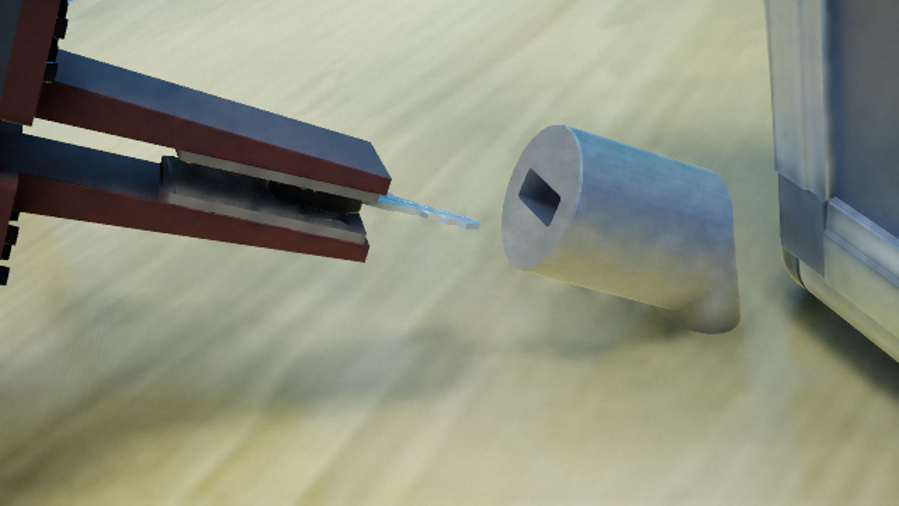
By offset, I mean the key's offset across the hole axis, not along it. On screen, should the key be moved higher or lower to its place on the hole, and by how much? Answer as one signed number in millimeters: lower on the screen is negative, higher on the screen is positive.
+8.9 mm
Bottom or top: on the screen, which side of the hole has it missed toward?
bottom
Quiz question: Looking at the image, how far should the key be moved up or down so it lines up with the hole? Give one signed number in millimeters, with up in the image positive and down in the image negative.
+8.9 mm
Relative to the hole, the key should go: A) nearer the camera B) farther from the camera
A
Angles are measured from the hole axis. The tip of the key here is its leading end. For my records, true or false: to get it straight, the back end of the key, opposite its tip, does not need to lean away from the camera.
True
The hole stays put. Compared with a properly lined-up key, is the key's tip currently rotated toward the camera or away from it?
The tip is rotated 15° toward the camera.
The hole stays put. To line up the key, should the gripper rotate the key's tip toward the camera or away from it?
Rotate the tip 15° away from the camera.
